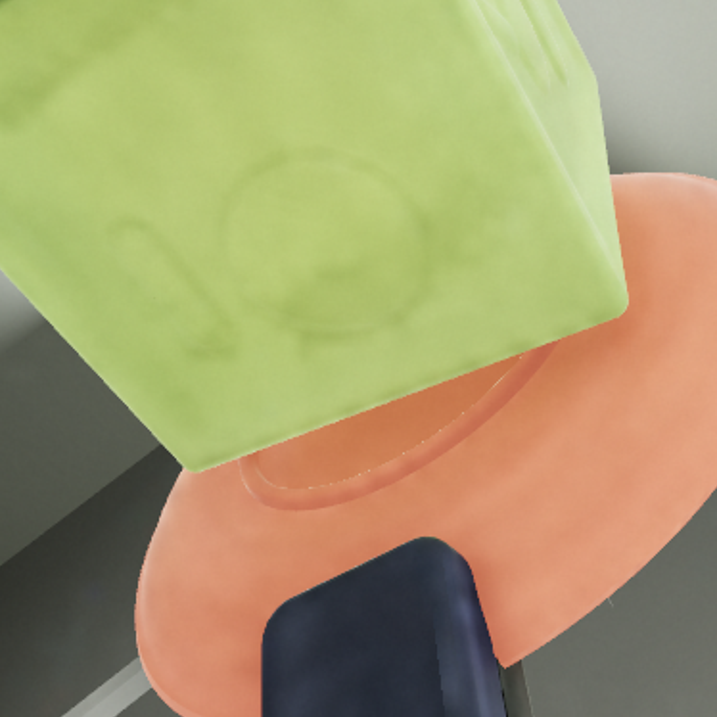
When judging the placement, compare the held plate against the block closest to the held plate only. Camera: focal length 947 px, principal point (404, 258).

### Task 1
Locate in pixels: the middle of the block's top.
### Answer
(415, 263)
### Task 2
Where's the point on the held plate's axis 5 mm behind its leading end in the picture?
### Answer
(418, 374)
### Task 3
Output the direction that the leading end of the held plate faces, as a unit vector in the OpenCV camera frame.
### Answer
[-0.54, -0.77, -0.34]
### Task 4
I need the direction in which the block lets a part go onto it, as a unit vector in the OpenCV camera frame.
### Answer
[-0.50, -0.74, -0.44]
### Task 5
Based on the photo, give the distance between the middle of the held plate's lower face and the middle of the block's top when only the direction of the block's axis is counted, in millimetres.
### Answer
10
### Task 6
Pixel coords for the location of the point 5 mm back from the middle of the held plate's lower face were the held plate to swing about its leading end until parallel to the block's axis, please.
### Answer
(416, 372)
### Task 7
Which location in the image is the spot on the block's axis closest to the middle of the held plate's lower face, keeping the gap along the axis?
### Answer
(452, 319)
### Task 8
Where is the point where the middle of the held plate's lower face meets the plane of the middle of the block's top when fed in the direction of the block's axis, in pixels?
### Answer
(359, 292)
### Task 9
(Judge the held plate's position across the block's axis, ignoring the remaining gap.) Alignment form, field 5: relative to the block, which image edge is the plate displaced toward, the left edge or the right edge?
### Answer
Left edge
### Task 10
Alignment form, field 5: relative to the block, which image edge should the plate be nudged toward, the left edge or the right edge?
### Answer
Right edge
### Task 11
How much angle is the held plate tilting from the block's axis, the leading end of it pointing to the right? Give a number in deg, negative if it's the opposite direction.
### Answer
-1
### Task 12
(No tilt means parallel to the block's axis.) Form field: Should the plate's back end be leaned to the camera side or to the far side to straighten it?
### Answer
The back end should be leaned 7° to the far side.
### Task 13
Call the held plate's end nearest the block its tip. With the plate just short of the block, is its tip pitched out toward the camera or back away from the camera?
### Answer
Back away from the camera
